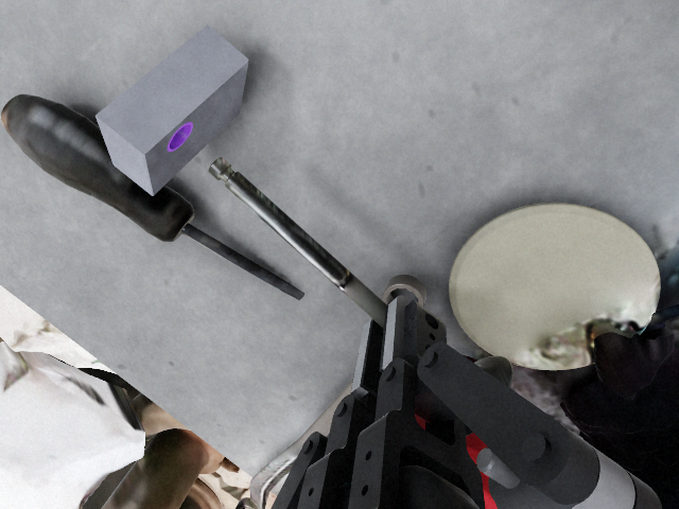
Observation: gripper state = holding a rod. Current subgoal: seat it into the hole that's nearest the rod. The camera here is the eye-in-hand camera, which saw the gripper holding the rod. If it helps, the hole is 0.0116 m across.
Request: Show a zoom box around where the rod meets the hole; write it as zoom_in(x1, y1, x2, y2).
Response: zoom_in(120, 50, 290, 220)
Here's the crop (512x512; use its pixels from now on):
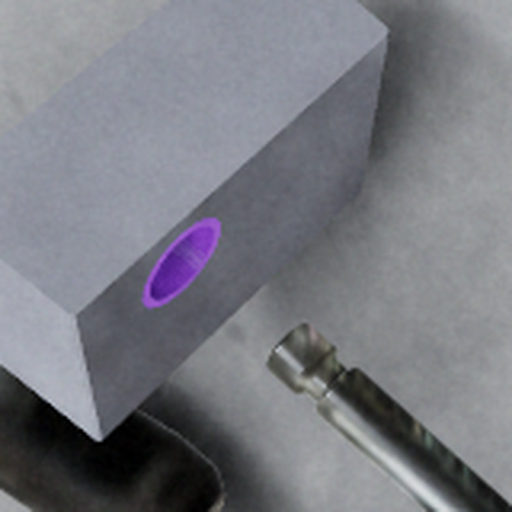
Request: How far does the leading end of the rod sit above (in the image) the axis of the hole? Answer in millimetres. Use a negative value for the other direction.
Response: +0.4
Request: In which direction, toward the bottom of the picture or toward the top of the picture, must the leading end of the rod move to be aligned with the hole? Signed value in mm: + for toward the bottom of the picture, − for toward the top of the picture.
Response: +0.4
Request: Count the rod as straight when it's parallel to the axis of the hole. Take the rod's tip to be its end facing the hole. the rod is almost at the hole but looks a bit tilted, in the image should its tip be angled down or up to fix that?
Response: its tip should be angled down.
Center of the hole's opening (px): [182, 263]
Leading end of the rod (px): [287, 345]
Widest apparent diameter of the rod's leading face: 63 px
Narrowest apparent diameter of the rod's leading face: 17 px
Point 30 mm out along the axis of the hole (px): [369, 415]
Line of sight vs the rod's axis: 75°
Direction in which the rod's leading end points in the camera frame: [-0.74, -0.67, -0.05]
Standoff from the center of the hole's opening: 16.5 mm
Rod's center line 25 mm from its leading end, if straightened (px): [441, 470]
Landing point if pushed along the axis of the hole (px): [183, 260]
